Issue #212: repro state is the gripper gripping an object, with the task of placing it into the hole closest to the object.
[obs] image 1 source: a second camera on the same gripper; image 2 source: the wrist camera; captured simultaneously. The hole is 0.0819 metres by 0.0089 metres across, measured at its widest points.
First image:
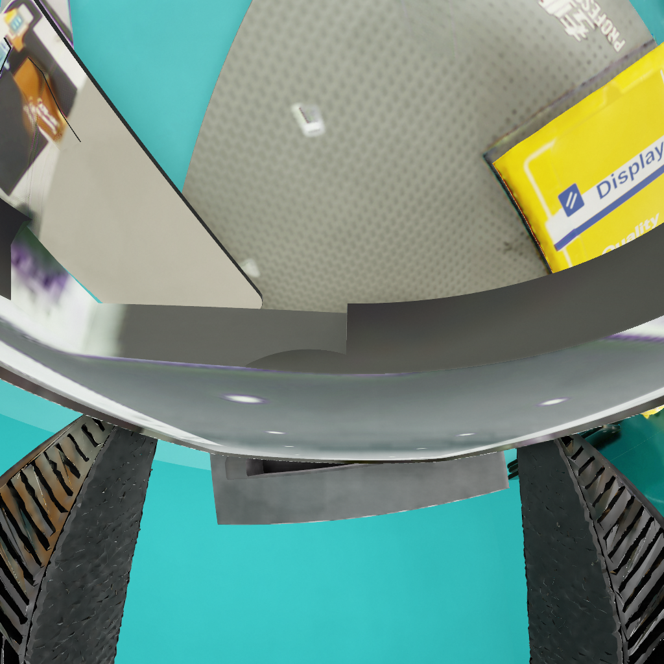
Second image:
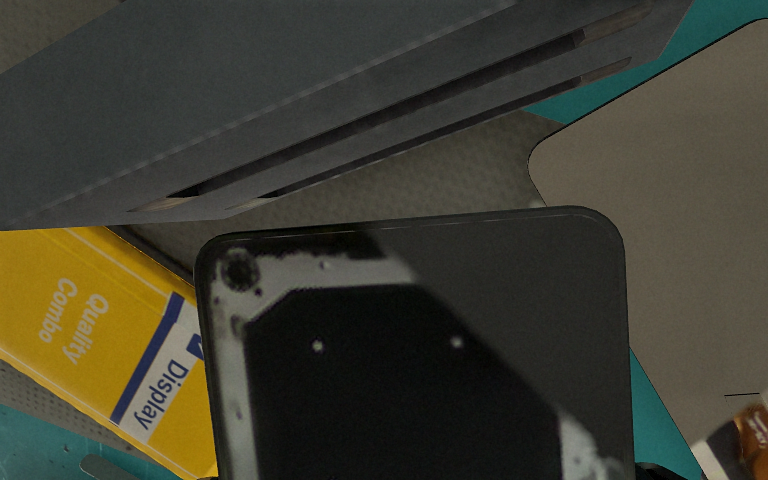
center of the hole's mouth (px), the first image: (343, 455)
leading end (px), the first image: (330, 456)
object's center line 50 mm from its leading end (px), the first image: (342, 443)
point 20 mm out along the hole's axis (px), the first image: (334, 457)
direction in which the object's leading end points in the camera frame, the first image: [-0.05, 0.40, 0.91]
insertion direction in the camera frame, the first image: [0.18, 0.32, 0.93]
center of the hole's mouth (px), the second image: (353, 128)
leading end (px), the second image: (391, 219)
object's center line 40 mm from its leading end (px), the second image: (410, 432)
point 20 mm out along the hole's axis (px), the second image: (385, 234)
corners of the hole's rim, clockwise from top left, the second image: (163, 197), (586, 26), (585, 43), (193, 197)
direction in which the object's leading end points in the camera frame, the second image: [-0.09, -0.99, -0.10]
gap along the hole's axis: 17.8 mm
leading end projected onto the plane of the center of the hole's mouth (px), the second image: (362, 125)
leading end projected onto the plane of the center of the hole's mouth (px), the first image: (339, 455)

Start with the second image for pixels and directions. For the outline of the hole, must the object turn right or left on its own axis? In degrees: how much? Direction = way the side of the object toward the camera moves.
left, 9°

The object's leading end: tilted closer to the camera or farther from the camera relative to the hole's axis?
closer

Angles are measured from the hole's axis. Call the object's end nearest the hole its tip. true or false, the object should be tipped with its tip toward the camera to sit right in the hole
false

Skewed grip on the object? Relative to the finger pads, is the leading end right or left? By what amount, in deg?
right, 1°

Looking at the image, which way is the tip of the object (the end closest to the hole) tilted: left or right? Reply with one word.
right

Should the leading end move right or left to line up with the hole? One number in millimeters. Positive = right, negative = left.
-1.7

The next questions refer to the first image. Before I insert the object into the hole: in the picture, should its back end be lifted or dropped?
Dropped
